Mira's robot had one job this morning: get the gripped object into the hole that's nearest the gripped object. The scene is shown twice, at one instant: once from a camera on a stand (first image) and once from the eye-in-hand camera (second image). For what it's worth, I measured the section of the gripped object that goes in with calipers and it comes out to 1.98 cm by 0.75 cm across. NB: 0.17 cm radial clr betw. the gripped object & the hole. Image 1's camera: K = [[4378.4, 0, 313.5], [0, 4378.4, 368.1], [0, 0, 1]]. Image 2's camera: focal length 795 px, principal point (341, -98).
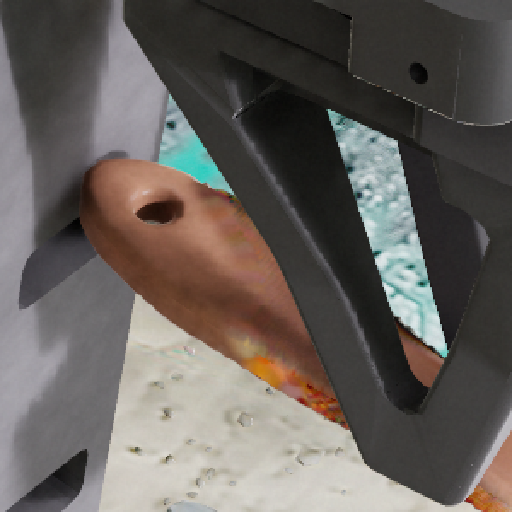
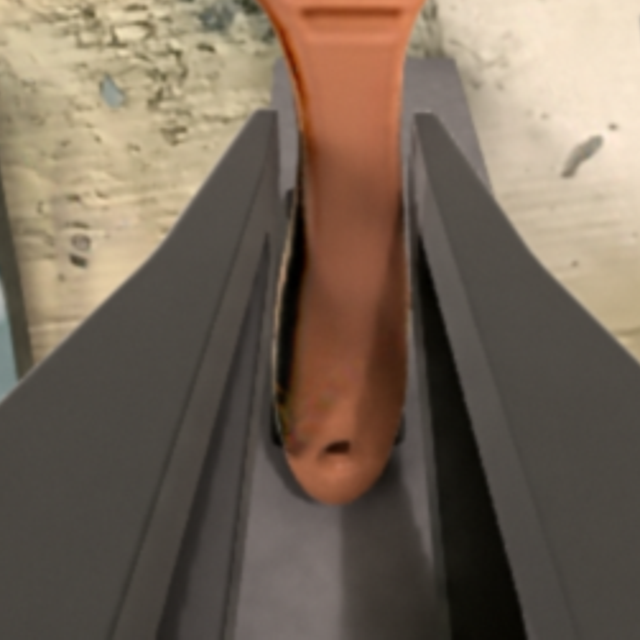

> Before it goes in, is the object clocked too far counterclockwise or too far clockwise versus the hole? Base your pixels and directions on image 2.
counterclockwise
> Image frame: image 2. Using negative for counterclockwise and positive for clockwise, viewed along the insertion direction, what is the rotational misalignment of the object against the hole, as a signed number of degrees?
-5°
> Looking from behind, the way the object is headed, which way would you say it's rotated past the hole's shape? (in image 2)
Counterclockwise.
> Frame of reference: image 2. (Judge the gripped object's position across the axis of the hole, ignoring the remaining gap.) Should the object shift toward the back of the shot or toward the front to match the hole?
Toward the back
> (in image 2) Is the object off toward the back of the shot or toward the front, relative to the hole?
Toward the front
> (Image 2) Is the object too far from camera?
No
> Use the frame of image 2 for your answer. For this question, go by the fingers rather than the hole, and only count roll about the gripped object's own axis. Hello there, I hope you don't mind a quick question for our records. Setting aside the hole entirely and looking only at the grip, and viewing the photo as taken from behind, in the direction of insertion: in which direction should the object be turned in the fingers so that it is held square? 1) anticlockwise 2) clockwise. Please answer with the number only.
2
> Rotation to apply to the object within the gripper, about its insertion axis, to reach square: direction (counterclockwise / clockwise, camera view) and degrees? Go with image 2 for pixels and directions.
clockwise, 7°
